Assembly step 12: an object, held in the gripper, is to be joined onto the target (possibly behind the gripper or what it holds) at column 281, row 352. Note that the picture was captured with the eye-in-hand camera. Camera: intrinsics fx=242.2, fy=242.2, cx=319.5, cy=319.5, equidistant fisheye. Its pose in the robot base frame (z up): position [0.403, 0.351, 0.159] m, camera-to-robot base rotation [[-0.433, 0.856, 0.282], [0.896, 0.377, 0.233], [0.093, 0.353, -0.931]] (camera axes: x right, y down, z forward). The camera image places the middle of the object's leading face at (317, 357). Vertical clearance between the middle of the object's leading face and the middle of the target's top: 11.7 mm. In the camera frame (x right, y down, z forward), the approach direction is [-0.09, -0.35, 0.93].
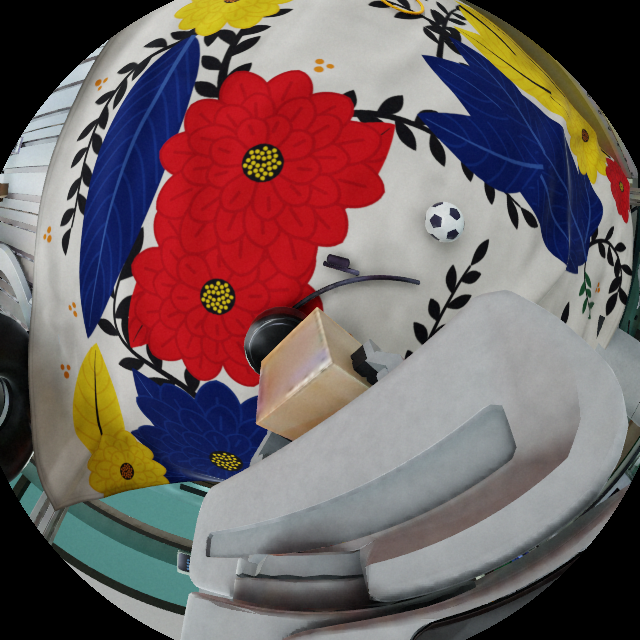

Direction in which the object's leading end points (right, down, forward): [-0.13, -0.48, 0.87]
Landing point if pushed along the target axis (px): (316, 350)

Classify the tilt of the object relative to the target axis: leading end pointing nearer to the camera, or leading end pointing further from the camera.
Nearer

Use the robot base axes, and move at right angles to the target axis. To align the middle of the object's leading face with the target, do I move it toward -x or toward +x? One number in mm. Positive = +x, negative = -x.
13

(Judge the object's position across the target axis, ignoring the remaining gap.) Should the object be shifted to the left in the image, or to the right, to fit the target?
It should be shifted to the left.

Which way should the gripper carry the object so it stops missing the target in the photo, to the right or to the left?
It should carry it to the left.

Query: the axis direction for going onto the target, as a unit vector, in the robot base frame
[0.00, 0.00, -1.00]

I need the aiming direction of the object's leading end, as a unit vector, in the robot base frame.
[-0.11, -0.09, -0.99]

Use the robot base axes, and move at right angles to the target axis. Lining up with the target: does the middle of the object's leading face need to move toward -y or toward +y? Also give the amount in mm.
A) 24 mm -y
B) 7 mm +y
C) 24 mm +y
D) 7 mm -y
A

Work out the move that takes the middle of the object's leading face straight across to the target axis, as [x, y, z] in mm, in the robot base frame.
[12.9, -24.2, 0.0]

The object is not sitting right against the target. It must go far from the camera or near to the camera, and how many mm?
Far from the camera, by 1 mm.

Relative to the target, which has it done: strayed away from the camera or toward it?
toward

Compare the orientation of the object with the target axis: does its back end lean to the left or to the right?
Right

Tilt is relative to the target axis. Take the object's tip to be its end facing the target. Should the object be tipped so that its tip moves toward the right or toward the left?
Its tip should move toward the right.
